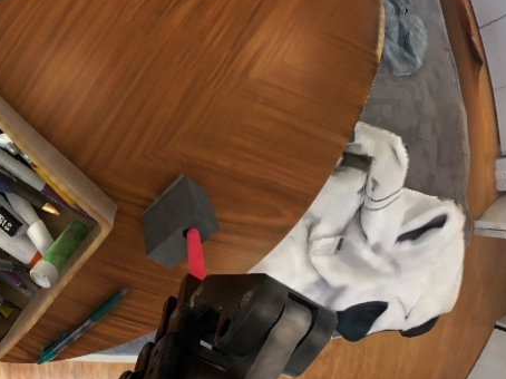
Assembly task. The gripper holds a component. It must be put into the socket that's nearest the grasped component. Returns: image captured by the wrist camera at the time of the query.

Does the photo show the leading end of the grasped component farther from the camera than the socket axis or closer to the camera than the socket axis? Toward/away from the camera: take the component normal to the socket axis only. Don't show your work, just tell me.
Closer
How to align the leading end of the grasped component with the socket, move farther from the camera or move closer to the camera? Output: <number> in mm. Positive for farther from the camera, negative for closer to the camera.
3.3
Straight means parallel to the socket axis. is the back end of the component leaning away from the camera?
no
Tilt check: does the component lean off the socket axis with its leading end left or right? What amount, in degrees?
4 degrees right
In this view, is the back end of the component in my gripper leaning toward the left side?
Yes
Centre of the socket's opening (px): (189, 233)
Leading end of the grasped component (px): (192, 231)
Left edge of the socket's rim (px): (182, 235)
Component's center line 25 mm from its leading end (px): (194, 249)
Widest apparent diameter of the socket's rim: 14 px
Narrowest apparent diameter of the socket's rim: 10 px
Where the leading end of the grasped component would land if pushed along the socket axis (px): (192, 229)
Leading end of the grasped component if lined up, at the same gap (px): (190, 235)
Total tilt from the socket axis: 13 degrees
